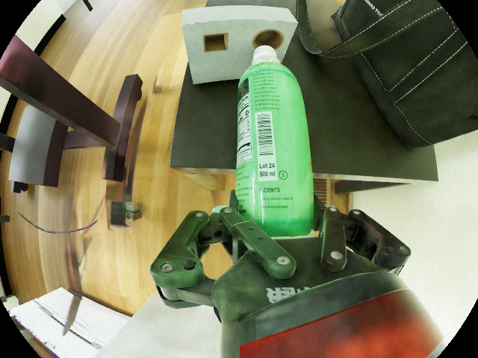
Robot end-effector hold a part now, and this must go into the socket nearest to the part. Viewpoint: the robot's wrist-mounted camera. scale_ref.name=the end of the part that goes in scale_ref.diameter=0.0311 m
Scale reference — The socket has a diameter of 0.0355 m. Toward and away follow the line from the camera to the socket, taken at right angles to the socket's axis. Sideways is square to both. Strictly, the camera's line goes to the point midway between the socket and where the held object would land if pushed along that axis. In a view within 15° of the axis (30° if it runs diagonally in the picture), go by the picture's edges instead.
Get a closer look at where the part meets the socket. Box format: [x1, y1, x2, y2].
[220, 0, 360, 140]
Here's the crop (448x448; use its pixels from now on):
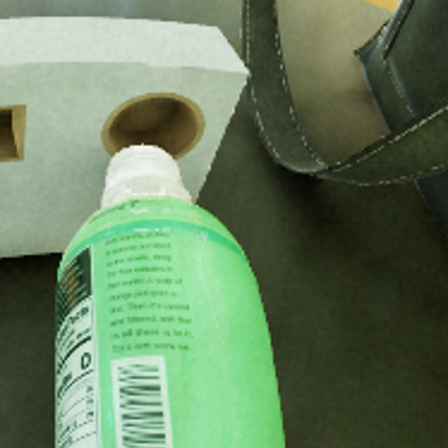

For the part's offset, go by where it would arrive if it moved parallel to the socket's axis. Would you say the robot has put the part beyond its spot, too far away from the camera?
Yes

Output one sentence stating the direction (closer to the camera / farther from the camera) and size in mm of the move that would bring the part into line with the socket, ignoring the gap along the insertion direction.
Move it 7 mm closer to the camera.

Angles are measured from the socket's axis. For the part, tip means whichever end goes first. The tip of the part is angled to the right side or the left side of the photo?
It is angled to the right side.

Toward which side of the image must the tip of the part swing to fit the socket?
Left

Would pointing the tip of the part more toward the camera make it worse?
No

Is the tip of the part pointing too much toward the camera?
No
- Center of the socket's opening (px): [153, 131]
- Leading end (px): [142, 168]
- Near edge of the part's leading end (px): [132, 145]
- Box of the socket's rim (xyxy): [108, 97, 198, 162]
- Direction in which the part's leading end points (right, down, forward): [0.01, -0.98, 0.17]
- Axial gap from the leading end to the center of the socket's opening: 12 mm
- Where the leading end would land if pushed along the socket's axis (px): [134, 149]
